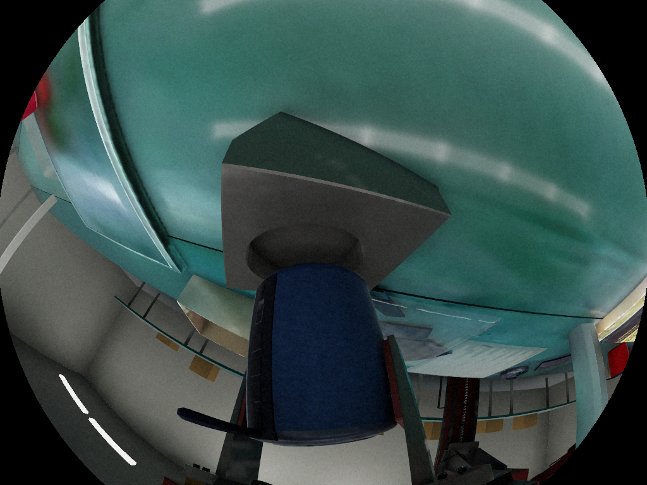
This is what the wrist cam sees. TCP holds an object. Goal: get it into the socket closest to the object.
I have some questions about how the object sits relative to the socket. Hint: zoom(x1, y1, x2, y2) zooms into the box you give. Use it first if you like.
zoom(50, 95, 440, 485)
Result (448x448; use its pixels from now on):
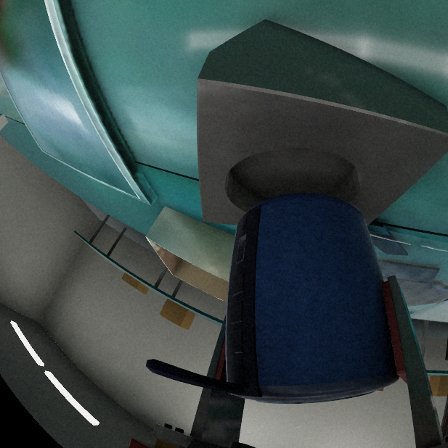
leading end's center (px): [301, 234]
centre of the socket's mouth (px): [293, 192]
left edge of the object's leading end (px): [238, 237]
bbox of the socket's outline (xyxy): [224, 147, 361, 220]
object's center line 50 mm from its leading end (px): [308, 319]
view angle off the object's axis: 57°
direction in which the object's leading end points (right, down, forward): [-0.09, -0.67, 0.74]

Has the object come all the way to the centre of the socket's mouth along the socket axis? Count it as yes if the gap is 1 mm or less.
no
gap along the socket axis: 20 mm
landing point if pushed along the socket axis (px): [299, 204]
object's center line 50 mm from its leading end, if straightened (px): [308, 322]

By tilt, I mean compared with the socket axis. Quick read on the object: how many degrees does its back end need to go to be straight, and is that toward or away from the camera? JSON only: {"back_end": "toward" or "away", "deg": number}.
{"back_end": "away", "deg": 12}

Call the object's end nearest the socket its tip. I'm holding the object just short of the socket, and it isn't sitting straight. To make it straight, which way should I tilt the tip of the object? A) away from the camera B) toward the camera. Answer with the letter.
B

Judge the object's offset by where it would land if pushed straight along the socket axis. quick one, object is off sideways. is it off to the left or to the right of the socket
to the right

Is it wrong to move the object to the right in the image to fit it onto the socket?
Yes

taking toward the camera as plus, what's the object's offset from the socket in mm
-15 mm

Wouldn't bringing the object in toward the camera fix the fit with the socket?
Yes
